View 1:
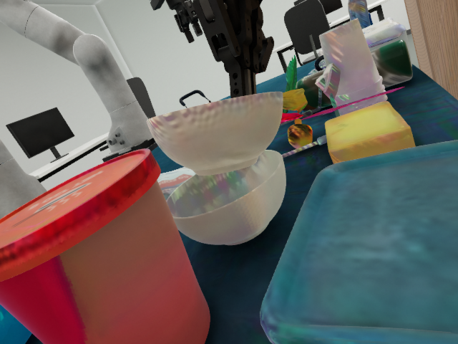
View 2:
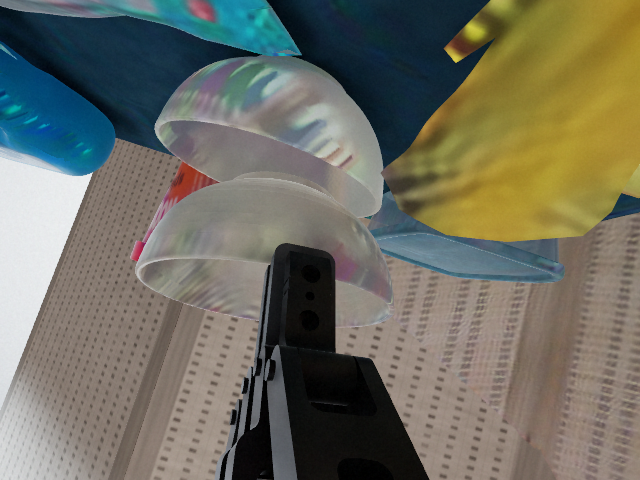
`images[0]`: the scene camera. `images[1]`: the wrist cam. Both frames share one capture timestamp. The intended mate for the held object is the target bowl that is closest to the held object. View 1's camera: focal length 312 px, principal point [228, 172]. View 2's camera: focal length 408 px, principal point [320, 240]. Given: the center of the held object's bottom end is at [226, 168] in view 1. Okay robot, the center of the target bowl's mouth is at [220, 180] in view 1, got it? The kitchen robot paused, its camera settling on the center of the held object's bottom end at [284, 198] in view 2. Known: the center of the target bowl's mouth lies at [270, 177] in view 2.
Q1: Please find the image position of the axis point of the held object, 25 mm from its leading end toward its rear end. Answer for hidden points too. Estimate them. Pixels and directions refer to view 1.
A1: [220, 141]

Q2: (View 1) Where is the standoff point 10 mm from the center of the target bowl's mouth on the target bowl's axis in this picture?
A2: [216, 171]

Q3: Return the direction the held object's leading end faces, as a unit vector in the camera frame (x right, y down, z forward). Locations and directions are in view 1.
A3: [0.22, 0.96, 0.14]

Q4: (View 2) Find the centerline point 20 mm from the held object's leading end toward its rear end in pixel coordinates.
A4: [277, 232]

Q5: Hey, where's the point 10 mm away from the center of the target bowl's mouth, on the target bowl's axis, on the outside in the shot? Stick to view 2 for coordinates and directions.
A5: [264, 194]

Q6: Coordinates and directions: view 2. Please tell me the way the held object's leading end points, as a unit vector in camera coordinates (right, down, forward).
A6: [0.14, -0.92, 0.38]

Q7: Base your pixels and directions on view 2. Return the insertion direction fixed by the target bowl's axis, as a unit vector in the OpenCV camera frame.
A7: [0.28, -0.95, 0.14]

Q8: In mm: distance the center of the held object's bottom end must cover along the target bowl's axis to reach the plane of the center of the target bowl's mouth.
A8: 9.4 mm

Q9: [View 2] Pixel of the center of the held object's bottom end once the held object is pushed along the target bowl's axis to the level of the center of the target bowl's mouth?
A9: [289, 182]

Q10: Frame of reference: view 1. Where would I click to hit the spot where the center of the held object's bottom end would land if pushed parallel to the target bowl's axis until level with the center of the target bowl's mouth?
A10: [230, 177]

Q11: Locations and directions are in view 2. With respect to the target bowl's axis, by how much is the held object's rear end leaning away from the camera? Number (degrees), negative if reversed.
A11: -15

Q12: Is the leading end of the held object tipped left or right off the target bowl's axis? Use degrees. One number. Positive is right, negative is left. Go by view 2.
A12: -5

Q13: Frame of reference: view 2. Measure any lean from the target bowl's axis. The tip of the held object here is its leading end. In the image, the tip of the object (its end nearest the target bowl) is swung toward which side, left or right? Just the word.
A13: left

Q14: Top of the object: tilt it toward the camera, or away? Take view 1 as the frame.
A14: Toward

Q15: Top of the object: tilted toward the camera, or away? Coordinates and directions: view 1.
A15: Away
